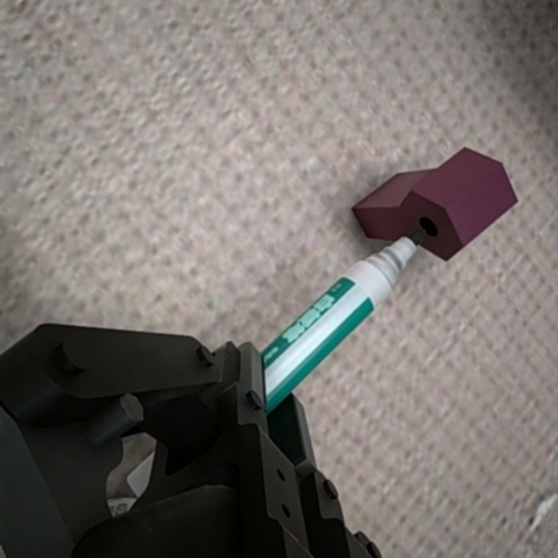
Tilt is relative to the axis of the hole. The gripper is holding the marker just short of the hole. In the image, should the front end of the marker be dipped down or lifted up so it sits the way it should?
down
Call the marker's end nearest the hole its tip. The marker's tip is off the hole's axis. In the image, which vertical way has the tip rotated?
Up
